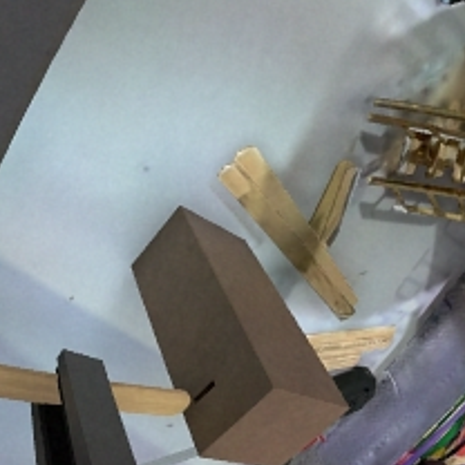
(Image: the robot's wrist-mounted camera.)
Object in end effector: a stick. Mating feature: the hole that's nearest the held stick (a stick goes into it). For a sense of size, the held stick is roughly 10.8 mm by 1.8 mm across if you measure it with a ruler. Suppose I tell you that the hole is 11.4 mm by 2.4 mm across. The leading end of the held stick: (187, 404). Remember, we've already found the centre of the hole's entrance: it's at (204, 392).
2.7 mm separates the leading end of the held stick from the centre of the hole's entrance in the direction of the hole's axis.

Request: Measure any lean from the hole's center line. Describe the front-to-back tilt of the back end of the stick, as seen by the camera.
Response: Leaning toward the camera
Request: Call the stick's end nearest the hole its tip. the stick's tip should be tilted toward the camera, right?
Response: yes
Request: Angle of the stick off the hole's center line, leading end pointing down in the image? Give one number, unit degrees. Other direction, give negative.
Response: -7
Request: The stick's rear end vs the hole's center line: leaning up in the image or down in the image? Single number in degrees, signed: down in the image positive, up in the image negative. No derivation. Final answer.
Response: 7
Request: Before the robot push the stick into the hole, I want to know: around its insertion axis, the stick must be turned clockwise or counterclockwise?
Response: Clockwise
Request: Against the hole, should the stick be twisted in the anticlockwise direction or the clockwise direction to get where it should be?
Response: clockwise
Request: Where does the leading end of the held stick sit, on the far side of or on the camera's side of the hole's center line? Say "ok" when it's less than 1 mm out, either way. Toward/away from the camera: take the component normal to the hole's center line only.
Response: Far side
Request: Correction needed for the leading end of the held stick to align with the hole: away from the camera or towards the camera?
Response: Towards
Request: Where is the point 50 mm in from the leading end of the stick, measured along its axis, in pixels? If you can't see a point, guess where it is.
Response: (63, 391)
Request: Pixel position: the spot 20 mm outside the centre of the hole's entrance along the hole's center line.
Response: (160, 380)
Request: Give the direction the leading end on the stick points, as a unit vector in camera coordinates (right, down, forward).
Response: [0.75, 0.28, 0.59]
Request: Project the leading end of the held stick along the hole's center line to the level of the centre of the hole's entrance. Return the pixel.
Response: (193, 405)
